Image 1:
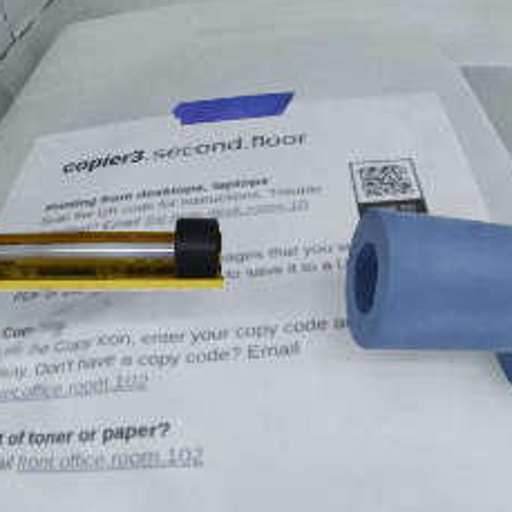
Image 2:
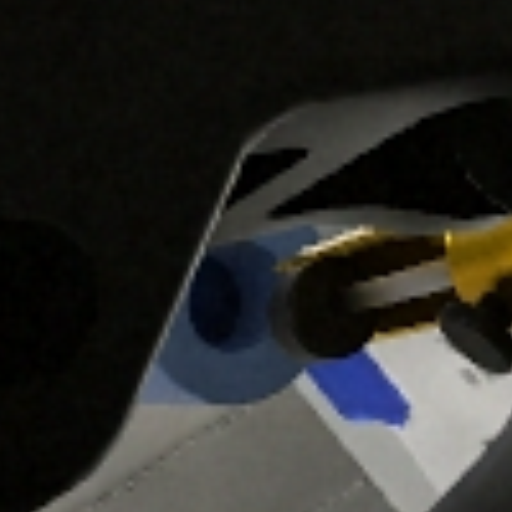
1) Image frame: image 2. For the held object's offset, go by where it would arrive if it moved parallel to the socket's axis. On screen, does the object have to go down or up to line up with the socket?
Up

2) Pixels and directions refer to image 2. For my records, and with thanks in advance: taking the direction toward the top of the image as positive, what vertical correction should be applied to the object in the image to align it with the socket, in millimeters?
+4 mm

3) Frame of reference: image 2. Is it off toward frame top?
No

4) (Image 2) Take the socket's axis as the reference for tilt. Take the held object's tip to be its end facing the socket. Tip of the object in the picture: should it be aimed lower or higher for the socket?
higher

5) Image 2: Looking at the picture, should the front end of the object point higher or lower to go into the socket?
higher
